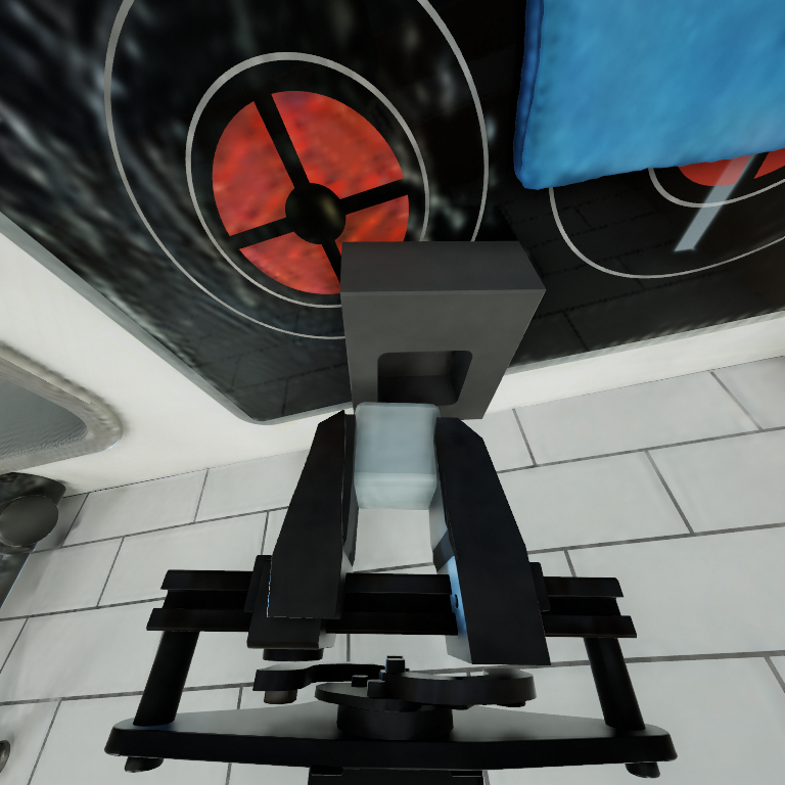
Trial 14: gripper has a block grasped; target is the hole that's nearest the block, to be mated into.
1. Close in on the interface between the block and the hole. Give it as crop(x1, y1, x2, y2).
crop(250, 250, 540, 540)
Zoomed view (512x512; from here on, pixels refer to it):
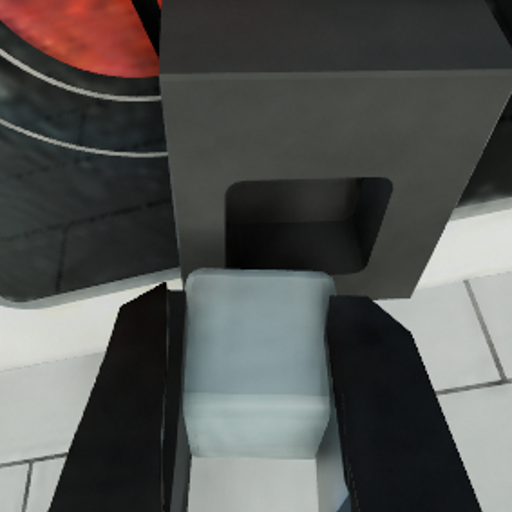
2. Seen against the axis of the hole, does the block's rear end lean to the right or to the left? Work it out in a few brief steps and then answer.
Leading end at [258, 302]
20 mm back along its center line: [257, 410]
If it were straight, that would be at [268, 409]
The difference has a component of 10.2 px to the left
At about 6.23 px/mm, that's 10.2 / 6.23 = 1.6 mm
Its rear end leans asin(1.6 / 20) = 5° that way, so its leading end points to the right
Answer: Left
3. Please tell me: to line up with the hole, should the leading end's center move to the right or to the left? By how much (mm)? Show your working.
Leading end at [258, 302], hole at [302, 232]
Gap along the axis ≈ 13.6 mm
Pushed straight in, it lands at [252, 242]
Its miss has a component of 51.0 px to the left
Scale that way ≈ 5.18 px/mm
Offset = 51.0 / 5.18 = 9.8 mm
Answer: Right, 9.8 mm
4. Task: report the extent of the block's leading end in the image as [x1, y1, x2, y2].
[187, 262, 334, 335]
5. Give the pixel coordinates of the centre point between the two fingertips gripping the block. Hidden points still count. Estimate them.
[258, 324]
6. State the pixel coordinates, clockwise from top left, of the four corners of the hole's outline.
[225, 181], [397, 176], [364, 273], [225, 279]
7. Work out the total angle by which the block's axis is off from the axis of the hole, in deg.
5°
